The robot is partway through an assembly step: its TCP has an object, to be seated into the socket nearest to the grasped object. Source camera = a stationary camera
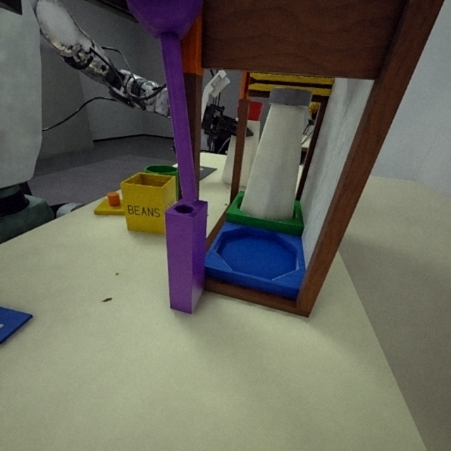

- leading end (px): (190, 200)
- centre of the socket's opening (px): (184, 208)
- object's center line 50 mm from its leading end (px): (179, 114)
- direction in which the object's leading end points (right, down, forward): [0.05, 0.90, 0.44]
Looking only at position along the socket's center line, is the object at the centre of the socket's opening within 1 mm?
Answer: no
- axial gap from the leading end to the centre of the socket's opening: 7.3 mm
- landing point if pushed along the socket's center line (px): (190, 210)
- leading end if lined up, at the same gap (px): (184, 198)
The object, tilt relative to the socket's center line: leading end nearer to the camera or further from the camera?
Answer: nearer
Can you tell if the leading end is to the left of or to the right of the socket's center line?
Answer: right
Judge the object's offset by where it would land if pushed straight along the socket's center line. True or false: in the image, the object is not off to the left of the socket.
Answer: True
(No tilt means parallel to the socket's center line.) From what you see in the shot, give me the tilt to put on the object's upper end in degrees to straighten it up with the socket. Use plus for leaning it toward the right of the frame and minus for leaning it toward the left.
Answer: 7°
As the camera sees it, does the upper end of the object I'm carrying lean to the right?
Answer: No
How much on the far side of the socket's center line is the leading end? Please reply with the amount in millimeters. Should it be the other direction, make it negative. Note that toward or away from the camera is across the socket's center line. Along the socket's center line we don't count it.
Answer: -2.9
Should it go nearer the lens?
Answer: No
